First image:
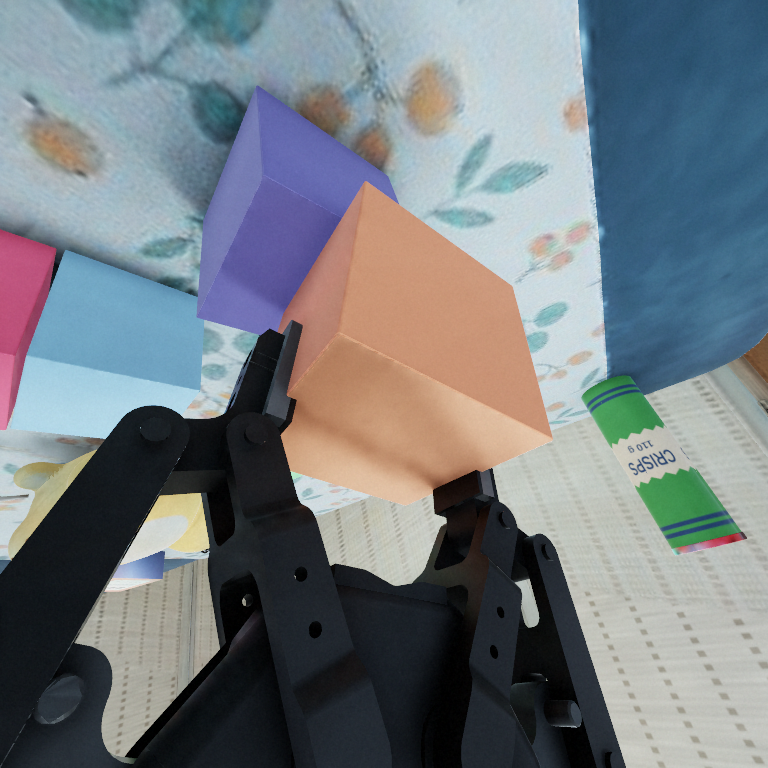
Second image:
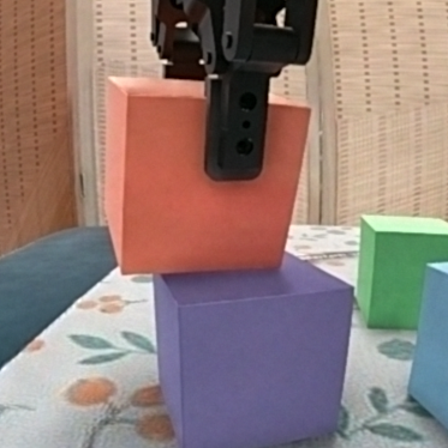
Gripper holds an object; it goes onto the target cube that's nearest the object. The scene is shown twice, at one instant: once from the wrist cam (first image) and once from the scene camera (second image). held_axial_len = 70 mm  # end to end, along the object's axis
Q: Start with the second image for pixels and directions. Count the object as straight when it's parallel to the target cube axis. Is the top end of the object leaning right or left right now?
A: Right

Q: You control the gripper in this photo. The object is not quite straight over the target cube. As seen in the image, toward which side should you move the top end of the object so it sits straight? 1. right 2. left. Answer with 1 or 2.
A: 2

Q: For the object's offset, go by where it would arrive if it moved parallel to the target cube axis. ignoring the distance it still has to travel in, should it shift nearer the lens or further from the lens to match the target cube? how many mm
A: nearer the lens, 20.6 mm

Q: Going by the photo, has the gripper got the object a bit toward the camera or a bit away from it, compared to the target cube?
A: A bit away from the camera, 20.6 mm.

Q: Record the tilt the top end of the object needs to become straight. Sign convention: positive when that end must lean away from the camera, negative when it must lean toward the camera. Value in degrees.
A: 14°

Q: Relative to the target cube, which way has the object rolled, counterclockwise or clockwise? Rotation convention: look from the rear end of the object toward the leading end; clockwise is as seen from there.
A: Counterclockwise
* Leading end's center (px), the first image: (391, 300)
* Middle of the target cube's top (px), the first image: (309, 290)
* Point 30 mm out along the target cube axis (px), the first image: (318, 344)
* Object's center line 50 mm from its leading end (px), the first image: (386, 395)
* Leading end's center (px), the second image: (184, 235)
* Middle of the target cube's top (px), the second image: (242, 270)
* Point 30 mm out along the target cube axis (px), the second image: (242, 202)
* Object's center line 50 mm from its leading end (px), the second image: (194, 132)
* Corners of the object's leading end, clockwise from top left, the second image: (104, 209), (228, 207), (281, 268), (121, 276)
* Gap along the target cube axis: 12.5 mm
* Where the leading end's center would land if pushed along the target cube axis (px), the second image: (185, 260)
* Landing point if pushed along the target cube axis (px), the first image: (385, 280)
